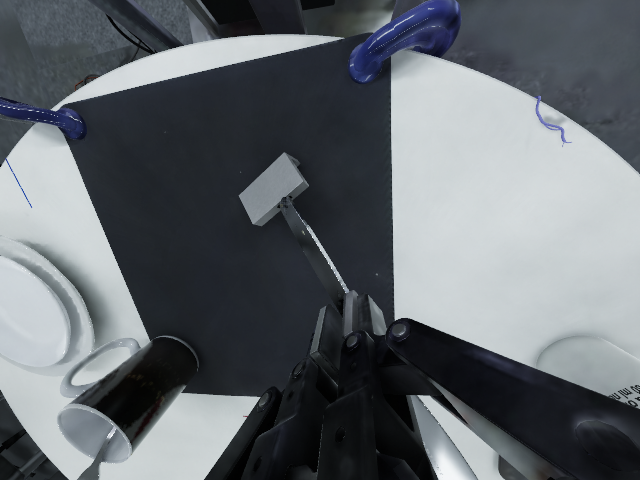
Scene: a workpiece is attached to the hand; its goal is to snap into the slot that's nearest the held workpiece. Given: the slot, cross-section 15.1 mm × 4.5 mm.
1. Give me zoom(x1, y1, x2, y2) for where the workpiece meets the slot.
zoom(230, 170, 330, 270)
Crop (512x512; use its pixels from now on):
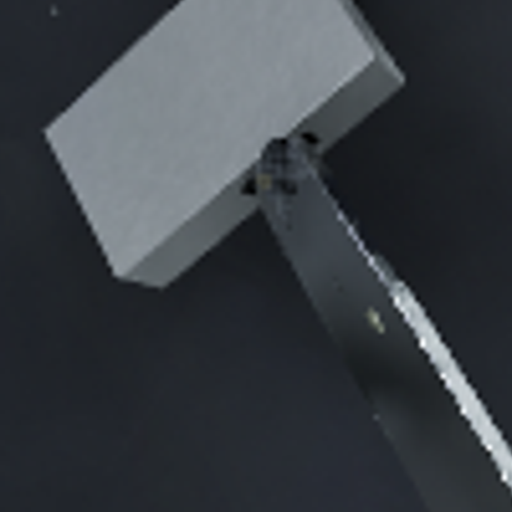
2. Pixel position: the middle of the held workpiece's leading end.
(270,151)
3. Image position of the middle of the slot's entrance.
(280,164)
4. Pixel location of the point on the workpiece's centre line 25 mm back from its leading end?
(346,276)
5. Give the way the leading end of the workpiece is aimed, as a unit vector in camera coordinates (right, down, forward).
[-0.51, -0.80, 0.33]
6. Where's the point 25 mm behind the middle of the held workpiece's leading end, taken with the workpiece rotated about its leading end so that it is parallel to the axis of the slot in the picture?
(345,279)
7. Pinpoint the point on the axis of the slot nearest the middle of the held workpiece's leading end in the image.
(283,171)
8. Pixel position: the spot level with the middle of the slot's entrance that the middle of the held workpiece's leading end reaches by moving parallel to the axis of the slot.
(266,144)
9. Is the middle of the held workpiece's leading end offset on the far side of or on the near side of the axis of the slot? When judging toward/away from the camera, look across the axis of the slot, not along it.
Near side
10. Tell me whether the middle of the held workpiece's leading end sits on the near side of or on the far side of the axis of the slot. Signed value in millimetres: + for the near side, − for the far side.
+7
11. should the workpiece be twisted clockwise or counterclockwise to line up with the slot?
clockwise
